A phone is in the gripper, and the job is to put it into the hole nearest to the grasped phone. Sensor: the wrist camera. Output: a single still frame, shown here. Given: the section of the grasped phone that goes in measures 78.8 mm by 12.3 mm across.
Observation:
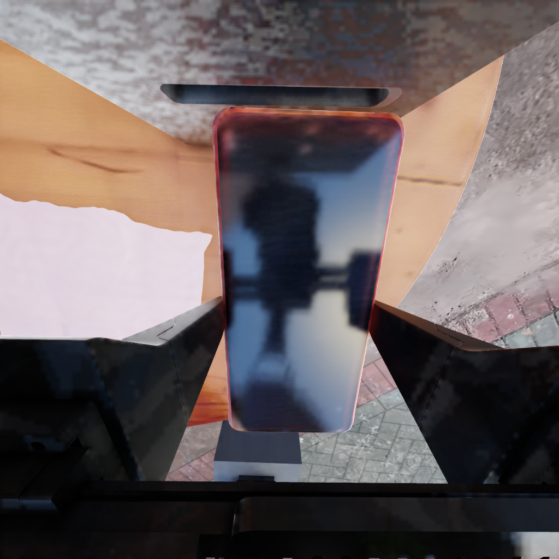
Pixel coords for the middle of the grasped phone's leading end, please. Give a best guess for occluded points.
(309, 112)
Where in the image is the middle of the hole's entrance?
(276, 96)
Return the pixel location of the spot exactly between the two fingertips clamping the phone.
(293, 306)
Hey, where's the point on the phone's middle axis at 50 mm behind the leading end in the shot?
(301, 237)
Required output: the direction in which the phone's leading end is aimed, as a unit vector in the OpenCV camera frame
[0.03, -0.96, -0.29]
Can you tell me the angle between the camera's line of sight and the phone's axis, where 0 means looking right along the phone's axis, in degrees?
67 degrees
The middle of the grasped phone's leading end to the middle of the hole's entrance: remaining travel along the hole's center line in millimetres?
3.0 mm
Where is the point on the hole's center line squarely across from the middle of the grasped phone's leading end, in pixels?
(276, 106)
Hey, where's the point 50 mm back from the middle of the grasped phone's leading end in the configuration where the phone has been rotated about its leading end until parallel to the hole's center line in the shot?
(303, 236)
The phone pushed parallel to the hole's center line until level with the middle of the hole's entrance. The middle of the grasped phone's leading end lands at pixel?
(310, 103)
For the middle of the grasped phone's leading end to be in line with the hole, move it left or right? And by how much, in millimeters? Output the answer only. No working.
Left, 13.1 mm
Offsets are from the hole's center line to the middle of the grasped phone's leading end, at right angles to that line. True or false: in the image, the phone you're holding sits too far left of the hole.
False
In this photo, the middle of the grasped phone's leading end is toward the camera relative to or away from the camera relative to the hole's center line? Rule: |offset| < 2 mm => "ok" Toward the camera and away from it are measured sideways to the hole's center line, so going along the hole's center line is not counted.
Away
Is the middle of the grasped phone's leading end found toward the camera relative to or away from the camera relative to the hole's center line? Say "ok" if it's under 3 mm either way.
Away
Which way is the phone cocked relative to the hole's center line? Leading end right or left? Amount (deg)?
Right, 1 degree
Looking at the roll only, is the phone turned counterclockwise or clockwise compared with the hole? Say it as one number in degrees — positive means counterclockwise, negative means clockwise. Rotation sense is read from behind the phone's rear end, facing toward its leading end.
+1
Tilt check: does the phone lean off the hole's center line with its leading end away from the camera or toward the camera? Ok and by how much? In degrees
Away, 6 degrees
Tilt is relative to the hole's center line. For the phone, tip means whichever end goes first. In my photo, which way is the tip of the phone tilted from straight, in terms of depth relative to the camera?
Away from the camera
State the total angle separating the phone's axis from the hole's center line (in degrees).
6 degrees
